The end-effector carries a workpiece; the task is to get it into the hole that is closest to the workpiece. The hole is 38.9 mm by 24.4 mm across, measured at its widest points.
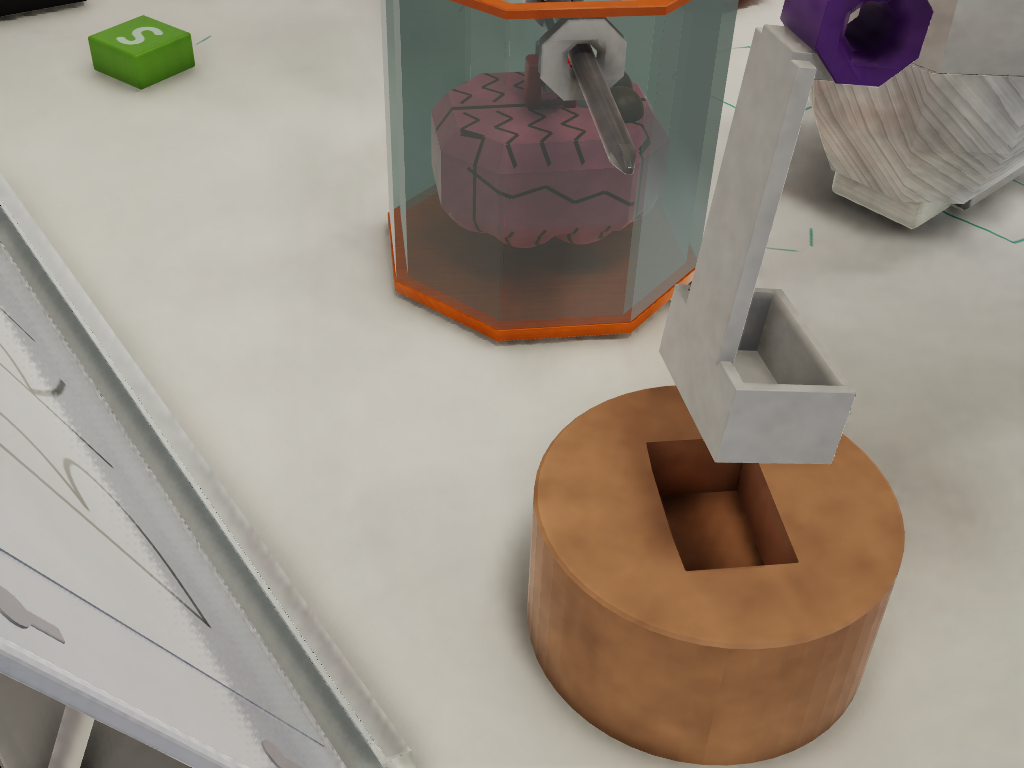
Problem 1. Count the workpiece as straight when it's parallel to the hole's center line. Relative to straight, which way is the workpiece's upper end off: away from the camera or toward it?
Its upper end is off away from the camera.
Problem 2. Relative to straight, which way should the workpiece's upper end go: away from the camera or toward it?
Its upper end should go toward the camera.
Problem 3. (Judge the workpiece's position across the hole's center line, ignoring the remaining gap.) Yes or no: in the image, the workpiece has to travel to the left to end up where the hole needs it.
Yes
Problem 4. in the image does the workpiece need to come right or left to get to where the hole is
left
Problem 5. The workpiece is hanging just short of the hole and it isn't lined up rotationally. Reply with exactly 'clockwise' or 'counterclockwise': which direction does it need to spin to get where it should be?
clockwise
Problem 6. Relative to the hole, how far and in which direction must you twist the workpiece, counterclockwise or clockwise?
Twist it 2° clockwise.
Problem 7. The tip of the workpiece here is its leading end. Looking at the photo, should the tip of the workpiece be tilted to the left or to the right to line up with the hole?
To the right.
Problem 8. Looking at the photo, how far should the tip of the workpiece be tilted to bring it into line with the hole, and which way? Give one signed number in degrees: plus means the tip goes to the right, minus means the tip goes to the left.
4°
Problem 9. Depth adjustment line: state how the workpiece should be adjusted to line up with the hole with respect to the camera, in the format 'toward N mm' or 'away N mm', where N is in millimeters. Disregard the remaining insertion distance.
away 7 mm
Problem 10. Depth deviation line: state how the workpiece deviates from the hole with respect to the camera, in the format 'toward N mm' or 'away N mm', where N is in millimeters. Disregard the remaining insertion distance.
toward 7 mm
